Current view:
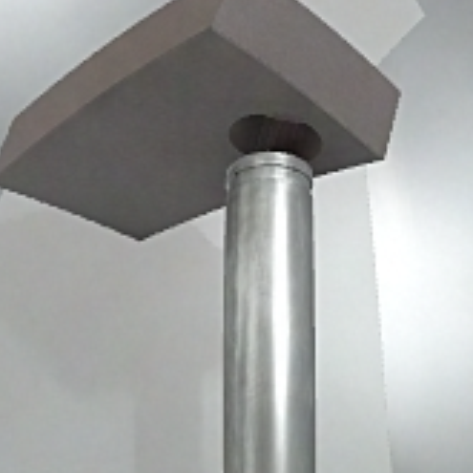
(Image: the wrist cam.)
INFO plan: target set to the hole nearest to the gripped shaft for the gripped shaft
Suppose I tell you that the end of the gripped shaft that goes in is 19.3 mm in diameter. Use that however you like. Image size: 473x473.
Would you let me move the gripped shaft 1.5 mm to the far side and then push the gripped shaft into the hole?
Not yet. That move goes the wrong way. Swing the gripped shaft's back end 11° left, pivoting on its leading end. Shift the gripped shaft 1.5 mm to the near side. Then push it straight in.
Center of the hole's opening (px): (275, 140)
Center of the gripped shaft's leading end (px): (269, 171)
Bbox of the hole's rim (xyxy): [228, 113, 322, 164]
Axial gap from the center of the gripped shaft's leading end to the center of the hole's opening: 9.5 mm
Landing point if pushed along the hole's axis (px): (277, 144)
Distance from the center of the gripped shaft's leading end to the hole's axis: 1.7 mm
